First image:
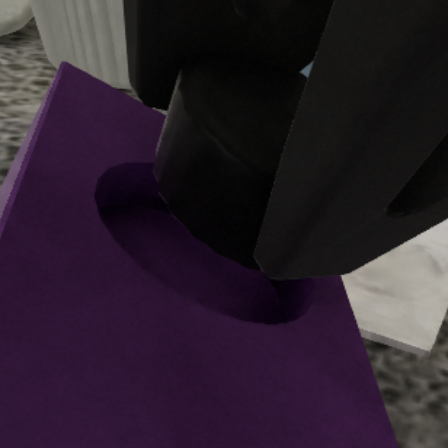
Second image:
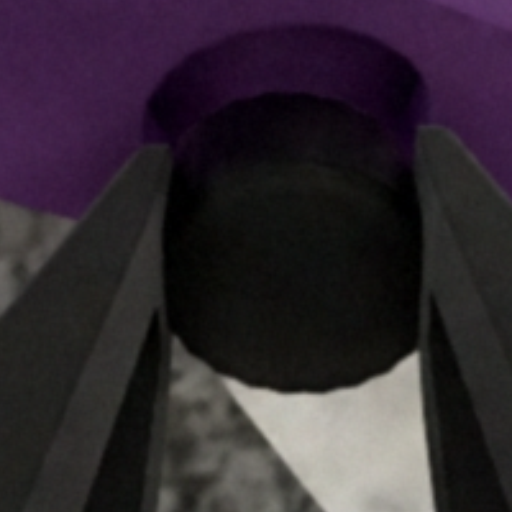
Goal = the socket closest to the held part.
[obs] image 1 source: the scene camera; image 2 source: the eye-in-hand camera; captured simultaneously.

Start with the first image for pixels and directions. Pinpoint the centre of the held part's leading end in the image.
(258, 201)
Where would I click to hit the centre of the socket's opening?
(218, 239)
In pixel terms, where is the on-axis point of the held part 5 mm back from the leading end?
(273, 174)
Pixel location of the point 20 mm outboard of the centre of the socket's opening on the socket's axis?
(299, 122)
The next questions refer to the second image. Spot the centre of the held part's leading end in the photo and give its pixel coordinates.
(292, 199)
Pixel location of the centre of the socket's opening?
(289, 131)
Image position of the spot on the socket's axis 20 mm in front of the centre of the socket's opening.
(310, 295)
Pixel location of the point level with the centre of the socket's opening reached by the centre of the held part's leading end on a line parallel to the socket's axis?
(285, 141)
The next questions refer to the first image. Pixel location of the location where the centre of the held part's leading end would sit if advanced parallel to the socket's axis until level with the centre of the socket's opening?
(229, 242)
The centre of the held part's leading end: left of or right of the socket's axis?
Right
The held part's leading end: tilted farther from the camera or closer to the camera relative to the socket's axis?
Farther
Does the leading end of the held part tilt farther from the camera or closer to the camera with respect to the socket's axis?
Farther
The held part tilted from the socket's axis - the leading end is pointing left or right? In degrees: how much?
Right, 5 deg
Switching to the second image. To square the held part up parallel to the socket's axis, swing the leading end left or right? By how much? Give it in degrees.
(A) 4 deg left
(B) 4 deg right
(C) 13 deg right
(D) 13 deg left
A
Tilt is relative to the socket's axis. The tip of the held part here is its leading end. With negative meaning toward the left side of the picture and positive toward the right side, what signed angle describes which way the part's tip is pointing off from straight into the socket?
+4°
